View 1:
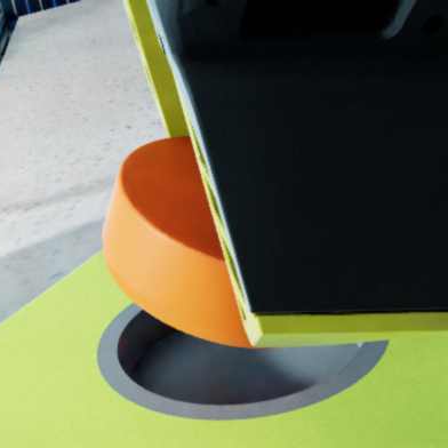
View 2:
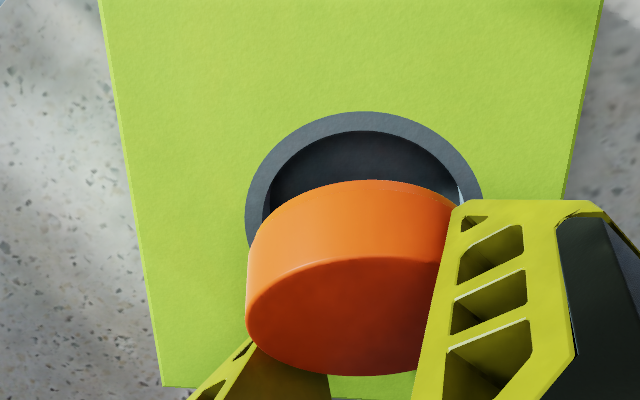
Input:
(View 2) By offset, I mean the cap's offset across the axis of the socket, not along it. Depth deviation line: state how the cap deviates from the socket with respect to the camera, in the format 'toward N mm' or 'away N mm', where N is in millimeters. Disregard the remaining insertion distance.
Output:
toward 1.4 mm
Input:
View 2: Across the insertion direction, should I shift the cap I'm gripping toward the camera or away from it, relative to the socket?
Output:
I should shift it away from the camera.
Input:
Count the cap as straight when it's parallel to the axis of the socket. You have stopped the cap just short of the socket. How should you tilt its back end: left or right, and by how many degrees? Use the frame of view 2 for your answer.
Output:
Left, 5°
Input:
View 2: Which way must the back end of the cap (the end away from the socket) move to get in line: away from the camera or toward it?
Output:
Toward it
